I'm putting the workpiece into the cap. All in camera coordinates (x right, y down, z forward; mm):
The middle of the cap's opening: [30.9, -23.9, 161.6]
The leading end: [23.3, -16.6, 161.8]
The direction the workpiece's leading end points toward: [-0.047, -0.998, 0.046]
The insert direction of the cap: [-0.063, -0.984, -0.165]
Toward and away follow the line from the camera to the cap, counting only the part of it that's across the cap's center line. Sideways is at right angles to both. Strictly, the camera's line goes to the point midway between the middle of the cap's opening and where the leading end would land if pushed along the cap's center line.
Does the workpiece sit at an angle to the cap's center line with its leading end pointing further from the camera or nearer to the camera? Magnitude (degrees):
further, 12 degrees
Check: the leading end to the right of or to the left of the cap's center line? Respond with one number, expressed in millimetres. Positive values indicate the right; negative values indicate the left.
-8
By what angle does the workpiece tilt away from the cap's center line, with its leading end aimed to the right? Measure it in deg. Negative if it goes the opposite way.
-1
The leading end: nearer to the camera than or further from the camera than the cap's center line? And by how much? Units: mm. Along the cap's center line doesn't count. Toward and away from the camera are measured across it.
nearer, 2 mm
